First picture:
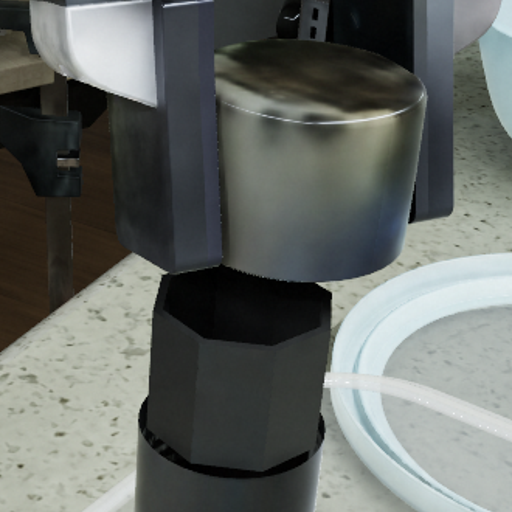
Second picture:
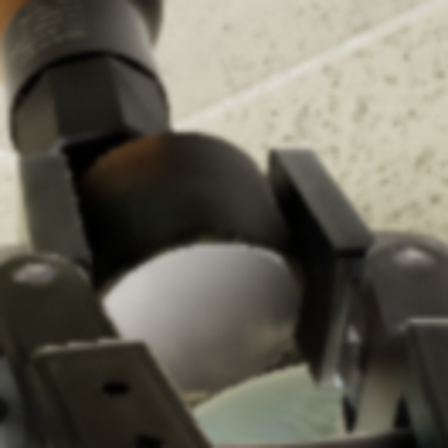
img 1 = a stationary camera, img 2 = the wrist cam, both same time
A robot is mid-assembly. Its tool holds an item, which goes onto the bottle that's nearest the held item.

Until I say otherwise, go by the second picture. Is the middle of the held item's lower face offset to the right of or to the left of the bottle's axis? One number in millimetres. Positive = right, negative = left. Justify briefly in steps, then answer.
Leading end at x=167, y=216, bottle at x=106, y=194
Gap along the axis ≈ 9.4 mm
Pushed straight on, it lands at x=157, y=181
Its miss has a component of 53.2 px right
Scale that way ≈ 6.0 px/mm
Offset = 53.2 / 6.0 = 8.9 mm
Answer: +8.9

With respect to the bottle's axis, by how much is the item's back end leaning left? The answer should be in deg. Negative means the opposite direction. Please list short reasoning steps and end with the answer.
Leading end at x=167, y=216
20 mm back along its center line: x=190, y=303
If it were straight, that would be at x=190, y=302
The difference has a component of 0.8 px left
At about 6.86 px/mm, that's 0.8 / 6.86 = 0.1 mm
Its back end leans asin(0.1 / 20) = 0° that way
Answer: 0
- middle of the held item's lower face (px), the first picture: x=291, y=230
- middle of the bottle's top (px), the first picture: x=244, y=301
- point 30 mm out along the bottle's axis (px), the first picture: x=262, y=115
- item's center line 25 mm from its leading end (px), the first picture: x=309, y=74
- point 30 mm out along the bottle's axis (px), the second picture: x=132, y=320
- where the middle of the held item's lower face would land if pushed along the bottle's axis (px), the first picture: x=285, y=284
